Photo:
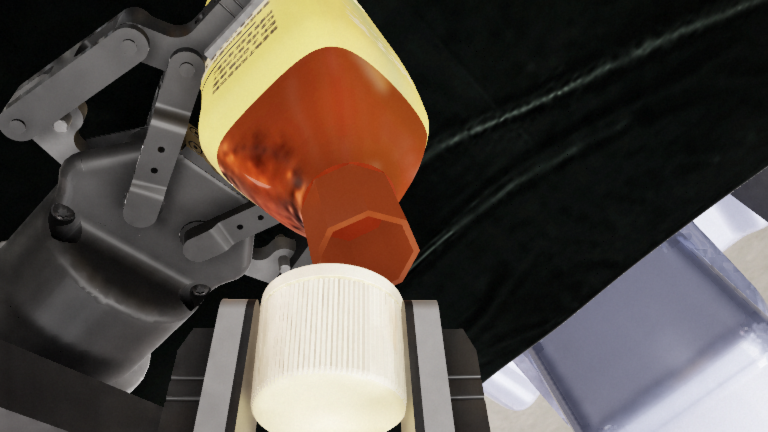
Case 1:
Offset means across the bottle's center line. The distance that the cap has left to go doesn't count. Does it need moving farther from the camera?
No.
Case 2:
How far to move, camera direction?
4.2 mm toward the camera.
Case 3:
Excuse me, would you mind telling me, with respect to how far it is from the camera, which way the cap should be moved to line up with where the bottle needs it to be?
Nearer the camera
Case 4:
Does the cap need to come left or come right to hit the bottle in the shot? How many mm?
Right, 10.2 mm
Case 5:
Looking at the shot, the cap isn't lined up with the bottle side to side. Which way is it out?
Left
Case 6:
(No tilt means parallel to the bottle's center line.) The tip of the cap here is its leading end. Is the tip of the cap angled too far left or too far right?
Too far right
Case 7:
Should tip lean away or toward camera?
away
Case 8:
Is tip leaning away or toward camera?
toward
